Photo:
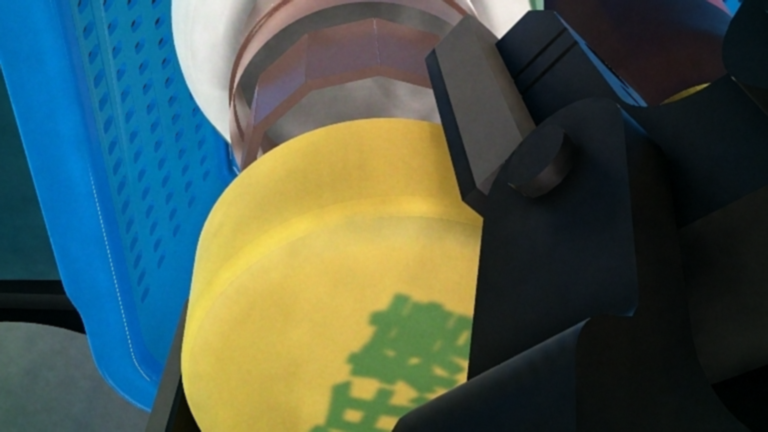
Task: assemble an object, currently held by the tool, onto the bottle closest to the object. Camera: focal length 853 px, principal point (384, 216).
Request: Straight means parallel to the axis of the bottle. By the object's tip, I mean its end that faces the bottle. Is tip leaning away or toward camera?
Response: away

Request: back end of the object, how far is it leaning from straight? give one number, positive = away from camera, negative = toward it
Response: -3°

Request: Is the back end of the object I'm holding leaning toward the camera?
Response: Yes.
